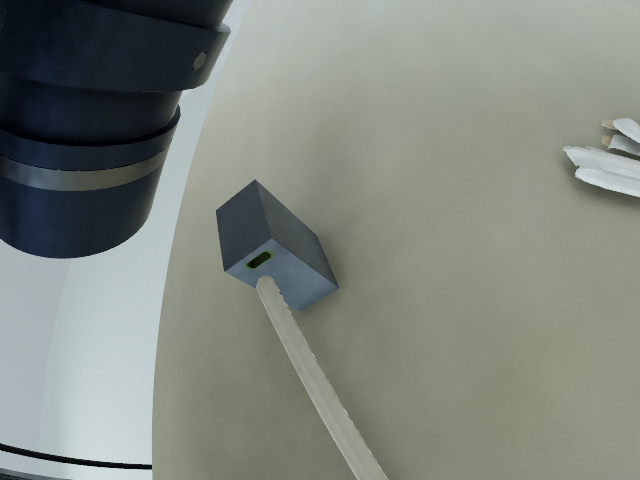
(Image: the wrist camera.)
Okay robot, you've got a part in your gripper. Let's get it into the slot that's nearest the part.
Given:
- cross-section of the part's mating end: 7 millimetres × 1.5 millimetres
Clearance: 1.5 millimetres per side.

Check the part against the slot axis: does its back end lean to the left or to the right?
right

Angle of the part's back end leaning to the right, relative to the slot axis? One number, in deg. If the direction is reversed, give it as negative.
+9.3

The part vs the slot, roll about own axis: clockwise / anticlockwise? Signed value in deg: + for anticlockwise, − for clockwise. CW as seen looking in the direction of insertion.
-5.6

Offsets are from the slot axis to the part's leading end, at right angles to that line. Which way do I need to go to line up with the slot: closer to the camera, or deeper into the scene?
Deeper into the scene.

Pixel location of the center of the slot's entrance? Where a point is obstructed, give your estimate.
(259, 260)

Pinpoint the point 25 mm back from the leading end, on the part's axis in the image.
(291, 337)

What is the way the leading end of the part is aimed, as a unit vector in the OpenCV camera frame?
[-0.46, -0.67, 0.59]

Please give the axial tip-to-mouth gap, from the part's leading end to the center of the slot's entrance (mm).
10.8

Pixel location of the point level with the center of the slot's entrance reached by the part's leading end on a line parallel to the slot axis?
(256, 255)

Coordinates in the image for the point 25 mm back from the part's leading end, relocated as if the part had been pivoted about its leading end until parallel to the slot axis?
(279, 341)
